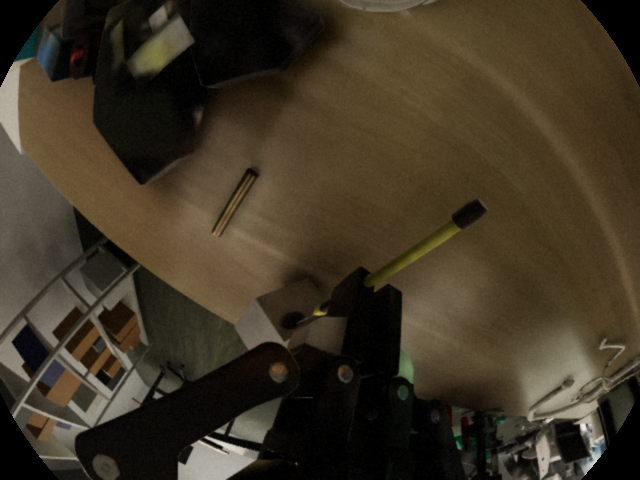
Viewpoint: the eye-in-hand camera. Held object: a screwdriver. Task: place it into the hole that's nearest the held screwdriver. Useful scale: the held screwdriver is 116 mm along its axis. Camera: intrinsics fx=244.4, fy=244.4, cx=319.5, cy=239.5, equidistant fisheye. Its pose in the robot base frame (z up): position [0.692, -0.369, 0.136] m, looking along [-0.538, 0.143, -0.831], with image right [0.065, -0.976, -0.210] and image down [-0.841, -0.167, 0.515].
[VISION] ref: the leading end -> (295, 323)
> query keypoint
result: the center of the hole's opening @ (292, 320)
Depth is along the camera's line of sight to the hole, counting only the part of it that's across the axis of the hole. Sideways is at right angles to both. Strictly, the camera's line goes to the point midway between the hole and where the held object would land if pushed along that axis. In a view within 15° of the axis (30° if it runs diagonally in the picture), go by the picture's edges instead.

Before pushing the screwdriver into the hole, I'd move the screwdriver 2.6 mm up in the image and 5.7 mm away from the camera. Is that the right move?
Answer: Not yet. Swing the screwdriver's rear end 6 deg up in the image and 10 deg away from the camera, pivoting on its leading end. Then make that move, and guide it straight in.
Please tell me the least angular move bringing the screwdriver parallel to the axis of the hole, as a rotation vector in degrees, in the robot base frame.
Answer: [6, 10, 2]
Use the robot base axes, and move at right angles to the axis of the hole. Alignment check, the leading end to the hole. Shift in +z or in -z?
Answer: -z
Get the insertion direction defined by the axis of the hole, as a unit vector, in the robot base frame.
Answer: [-0.87, 0.50, 0.00]
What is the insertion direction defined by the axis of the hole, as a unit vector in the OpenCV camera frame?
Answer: [-0.54, 0.65, 0.54]
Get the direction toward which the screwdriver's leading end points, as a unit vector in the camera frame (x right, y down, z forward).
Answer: [-0.51, 0.51, 0.69]
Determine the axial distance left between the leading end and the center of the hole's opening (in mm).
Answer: 6.6 mm
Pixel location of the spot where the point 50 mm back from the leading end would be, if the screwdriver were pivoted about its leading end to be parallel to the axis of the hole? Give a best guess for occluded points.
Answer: (347, 276)
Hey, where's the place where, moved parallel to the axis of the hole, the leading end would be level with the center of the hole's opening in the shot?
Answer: (290, 328)
